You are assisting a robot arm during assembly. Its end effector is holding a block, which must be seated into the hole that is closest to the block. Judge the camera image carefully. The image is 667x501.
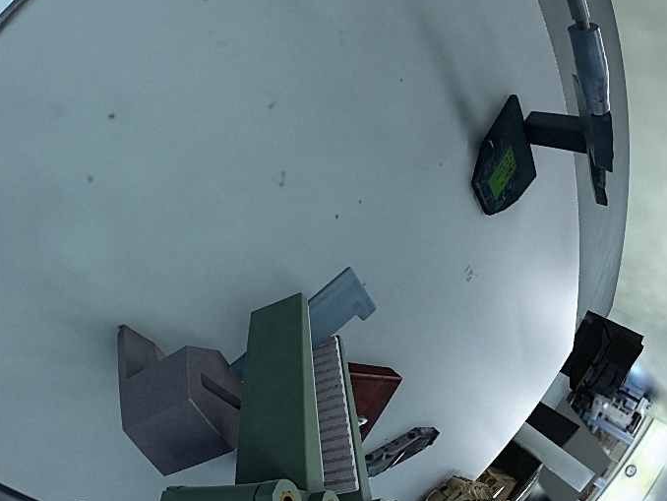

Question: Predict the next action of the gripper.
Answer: Swing the block's tail end 9 degrees down in the image and 7 degrees towards the camera, pivoting on its leading end. Twist it 3 degrees counterclockwise, as seen from its tail end. Move the block 19 mm towards the camera. Then guide it straight in.

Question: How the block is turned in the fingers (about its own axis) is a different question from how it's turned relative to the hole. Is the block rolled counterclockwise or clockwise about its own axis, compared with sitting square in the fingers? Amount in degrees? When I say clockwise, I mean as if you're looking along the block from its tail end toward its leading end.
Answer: Clockwise, 4 degrees

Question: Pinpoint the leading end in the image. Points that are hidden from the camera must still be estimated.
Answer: [243, 381]

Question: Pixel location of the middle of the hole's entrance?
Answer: [225, 395]

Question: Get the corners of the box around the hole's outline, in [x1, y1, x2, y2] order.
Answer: [200, 371, 247, 415]

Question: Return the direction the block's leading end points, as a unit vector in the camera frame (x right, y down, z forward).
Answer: [-0.78, 0.61, -0.16]

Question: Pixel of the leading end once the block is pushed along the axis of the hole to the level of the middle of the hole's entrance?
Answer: [241, 383]

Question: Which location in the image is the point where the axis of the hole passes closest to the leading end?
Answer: [227, 393]
